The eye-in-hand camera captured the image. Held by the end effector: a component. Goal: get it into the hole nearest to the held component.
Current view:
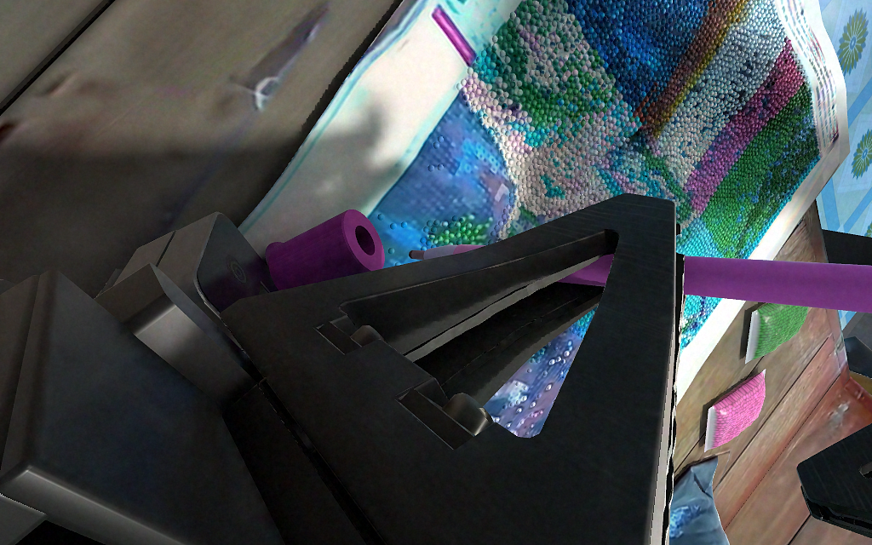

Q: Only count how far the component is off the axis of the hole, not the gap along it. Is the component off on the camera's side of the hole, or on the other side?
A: the camera's side

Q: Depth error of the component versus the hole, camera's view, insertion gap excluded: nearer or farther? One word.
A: nearer

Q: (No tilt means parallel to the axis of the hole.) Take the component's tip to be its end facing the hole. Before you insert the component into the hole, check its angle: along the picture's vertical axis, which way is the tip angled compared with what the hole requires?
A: Up

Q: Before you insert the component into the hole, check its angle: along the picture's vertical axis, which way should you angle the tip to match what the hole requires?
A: Down

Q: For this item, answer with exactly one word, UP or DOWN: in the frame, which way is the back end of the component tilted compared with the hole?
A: DOWN

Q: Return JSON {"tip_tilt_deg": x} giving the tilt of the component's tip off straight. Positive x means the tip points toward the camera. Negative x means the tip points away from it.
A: {"tip_tilt_deg": -22}

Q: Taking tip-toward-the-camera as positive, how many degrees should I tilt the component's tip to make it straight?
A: 22 degrees

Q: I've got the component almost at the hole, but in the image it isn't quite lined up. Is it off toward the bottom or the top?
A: bottom
